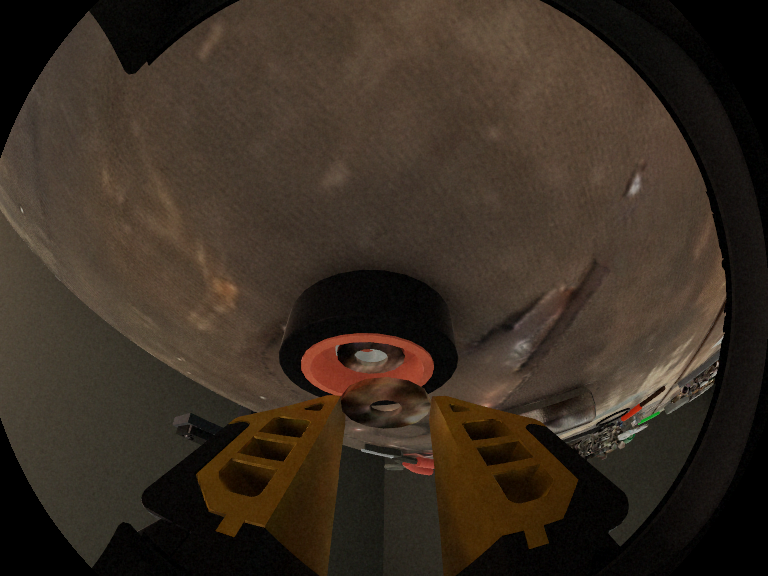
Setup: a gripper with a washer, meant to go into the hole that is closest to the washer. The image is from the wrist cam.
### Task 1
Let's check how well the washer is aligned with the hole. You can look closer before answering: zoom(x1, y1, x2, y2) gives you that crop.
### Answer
zoom(210, 230, 480, 500)
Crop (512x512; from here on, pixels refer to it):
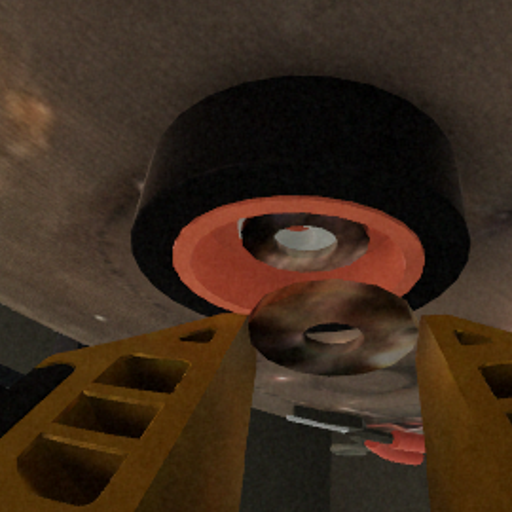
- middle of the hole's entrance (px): (296, 274)
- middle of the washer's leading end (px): (333, 328)
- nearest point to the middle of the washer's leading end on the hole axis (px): (293, 338)
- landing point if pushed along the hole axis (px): (333, 261)
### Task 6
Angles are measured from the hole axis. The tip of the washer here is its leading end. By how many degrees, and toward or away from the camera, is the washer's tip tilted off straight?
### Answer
10.7 degrees, away from the camera.
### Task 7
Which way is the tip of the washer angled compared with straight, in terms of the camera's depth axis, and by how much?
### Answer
Away from the camera, 10.7°
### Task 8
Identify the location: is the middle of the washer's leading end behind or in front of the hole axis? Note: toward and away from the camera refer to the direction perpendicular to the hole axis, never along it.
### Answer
in front
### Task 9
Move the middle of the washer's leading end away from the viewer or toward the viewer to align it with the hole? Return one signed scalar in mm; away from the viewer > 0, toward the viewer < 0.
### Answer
+6.0
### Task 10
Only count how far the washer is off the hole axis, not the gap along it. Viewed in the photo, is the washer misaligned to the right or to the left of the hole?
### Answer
Right
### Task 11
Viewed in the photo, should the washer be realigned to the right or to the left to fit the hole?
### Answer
Left
